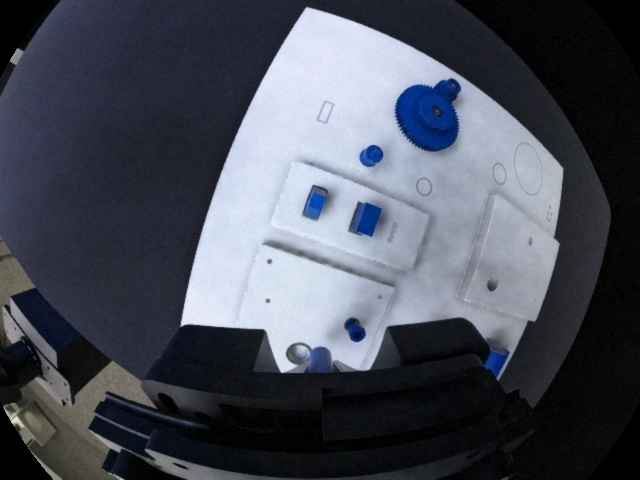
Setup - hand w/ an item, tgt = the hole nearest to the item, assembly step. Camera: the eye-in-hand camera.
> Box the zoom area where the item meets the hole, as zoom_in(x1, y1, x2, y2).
zoom_in(250, 310, 350, 410)
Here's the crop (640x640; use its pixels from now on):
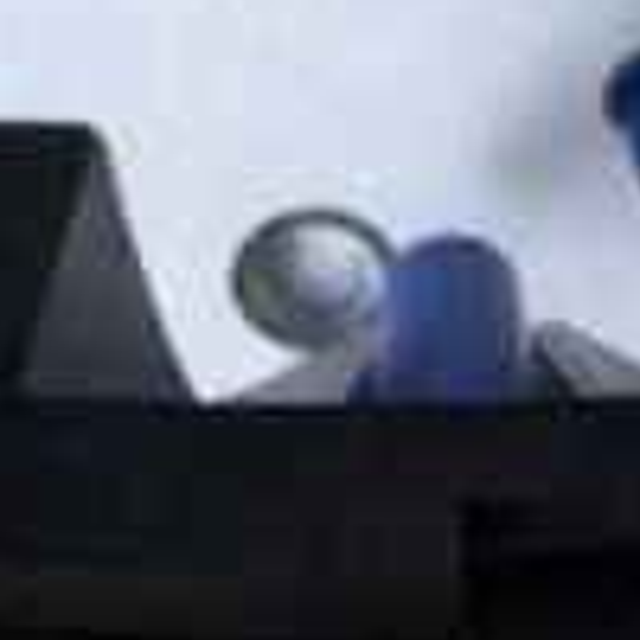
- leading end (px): [451, 294]
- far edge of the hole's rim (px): [325, 335]
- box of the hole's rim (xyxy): [249, 226, 383, 335]
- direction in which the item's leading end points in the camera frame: [-0.02, 0.09, 1.00]
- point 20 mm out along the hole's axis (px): [323, 369]
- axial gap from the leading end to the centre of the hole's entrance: 19.2 mm
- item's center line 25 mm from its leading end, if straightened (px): [480, 420]
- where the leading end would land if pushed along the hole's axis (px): [433, 215]
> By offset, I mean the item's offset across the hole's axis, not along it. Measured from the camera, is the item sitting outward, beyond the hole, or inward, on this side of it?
Inward
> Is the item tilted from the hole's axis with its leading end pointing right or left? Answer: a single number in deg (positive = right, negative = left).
4
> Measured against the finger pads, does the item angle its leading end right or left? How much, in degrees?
0°
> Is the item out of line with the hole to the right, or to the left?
right
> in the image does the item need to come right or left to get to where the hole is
left
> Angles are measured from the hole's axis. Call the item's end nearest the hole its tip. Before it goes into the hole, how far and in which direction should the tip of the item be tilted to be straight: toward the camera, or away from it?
11° toward the camera
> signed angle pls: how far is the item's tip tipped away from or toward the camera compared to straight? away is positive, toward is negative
+11°
